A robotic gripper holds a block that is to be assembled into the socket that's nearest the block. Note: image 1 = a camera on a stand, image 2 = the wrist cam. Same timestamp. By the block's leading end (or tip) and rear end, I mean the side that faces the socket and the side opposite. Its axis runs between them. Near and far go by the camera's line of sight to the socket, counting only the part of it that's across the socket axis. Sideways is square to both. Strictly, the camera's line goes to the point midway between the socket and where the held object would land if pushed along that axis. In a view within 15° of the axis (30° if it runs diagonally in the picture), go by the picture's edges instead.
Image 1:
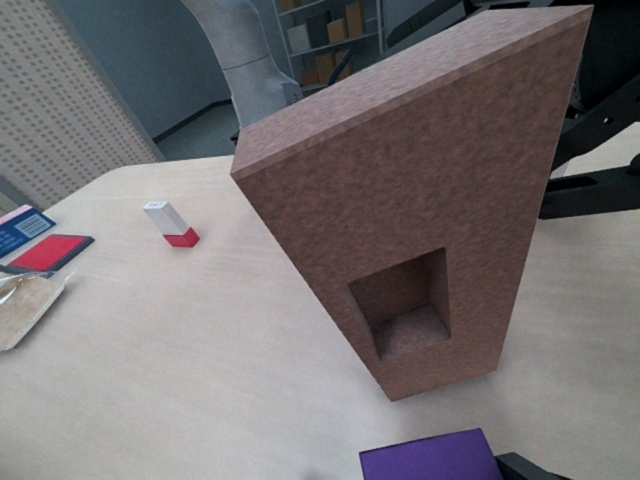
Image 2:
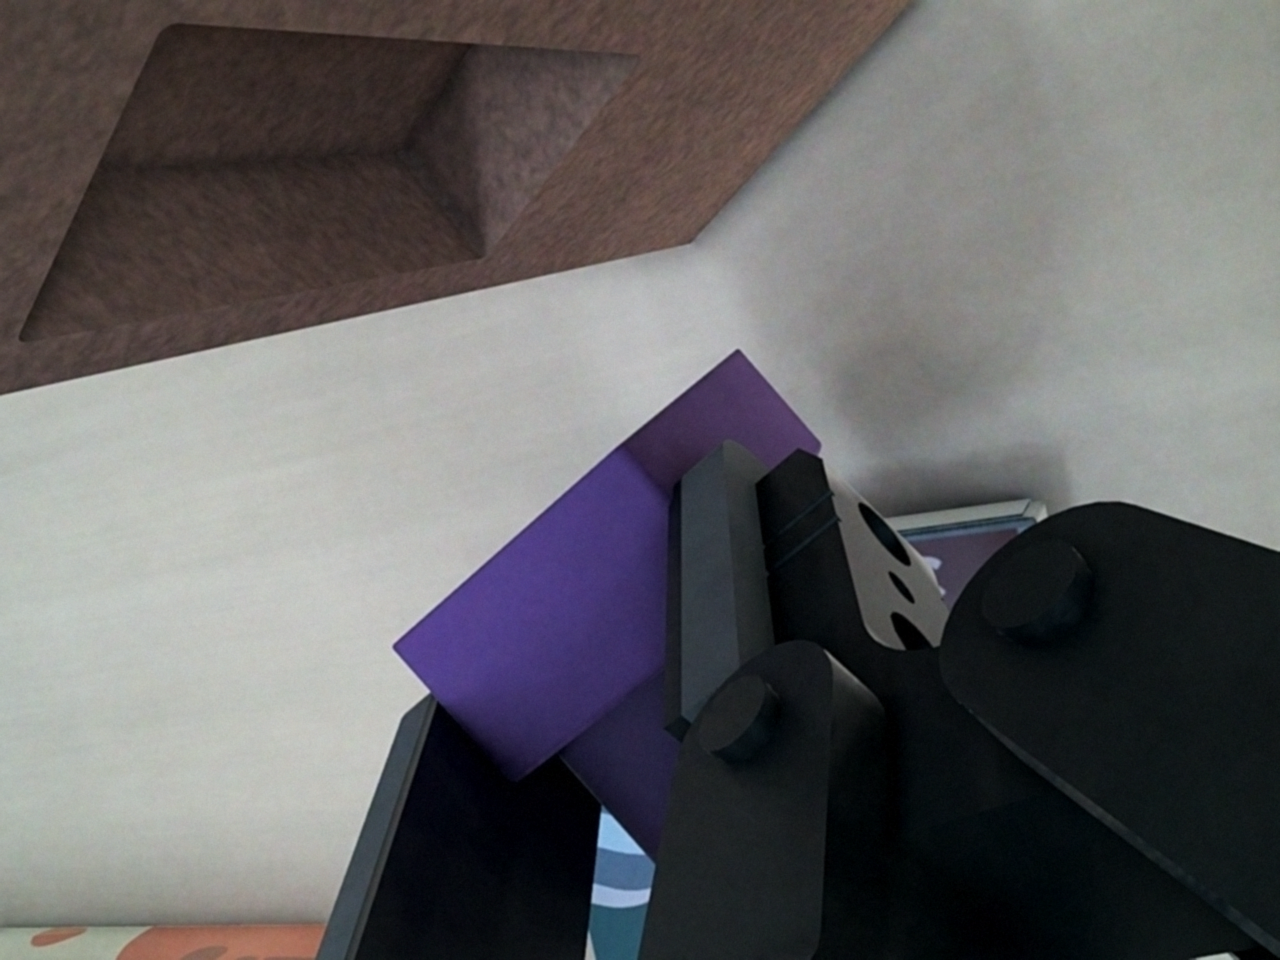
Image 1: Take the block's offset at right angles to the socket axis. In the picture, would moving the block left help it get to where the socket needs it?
No

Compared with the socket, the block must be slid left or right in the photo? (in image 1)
Right

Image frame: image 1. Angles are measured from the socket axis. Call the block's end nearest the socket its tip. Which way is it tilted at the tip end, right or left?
right

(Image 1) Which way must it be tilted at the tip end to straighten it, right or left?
left

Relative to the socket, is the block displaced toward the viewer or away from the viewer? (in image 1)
Away from the viewer

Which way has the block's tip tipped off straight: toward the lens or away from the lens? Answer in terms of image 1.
Toward the lens, by 8°.
